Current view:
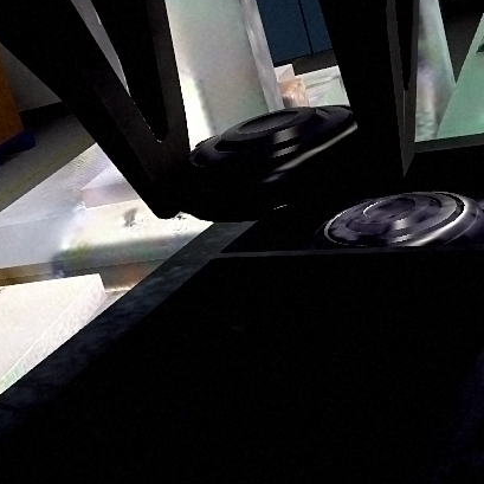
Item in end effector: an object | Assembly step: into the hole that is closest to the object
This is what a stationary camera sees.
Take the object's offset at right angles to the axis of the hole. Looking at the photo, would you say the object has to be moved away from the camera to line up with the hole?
No

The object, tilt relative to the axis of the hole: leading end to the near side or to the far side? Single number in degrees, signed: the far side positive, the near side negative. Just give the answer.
0

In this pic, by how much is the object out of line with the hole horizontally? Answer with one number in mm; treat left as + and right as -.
-6 mm

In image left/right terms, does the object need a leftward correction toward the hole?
Yes
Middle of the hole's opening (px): (288, 324)
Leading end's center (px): (284, 183)
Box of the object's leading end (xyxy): [185, 145, 392, 226]
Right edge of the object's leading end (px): (391, 154)
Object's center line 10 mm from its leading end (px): (270, 135)
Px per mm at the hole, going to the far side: 2.4
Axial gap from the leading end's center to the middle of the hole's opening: 21 mm
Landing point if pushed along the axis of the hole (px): (311, 282)
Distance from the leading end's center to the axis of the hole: 18 mm
